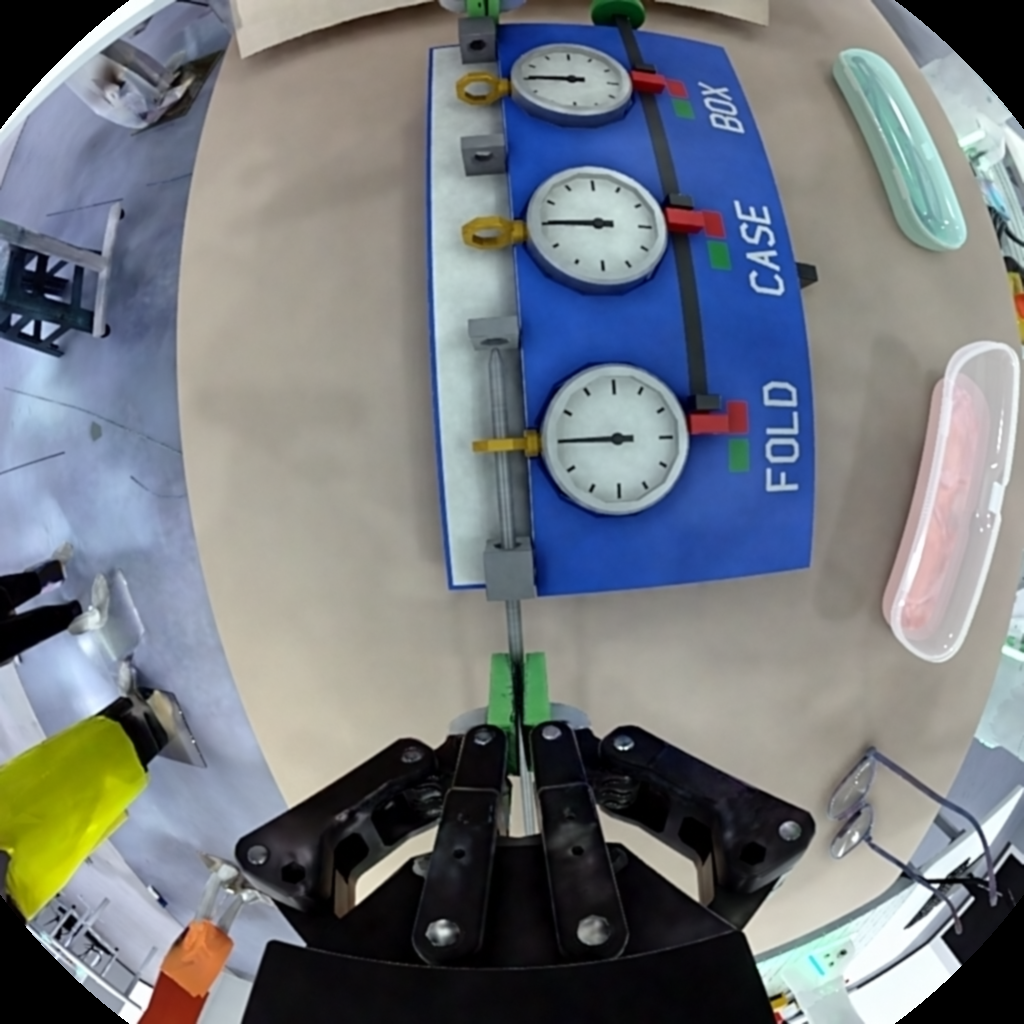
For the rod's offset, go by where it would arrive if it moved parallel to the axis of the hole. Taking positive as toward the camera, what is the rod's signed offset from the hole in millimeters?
+3 mm

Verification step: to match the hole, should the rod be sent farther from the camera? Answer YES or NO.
YES
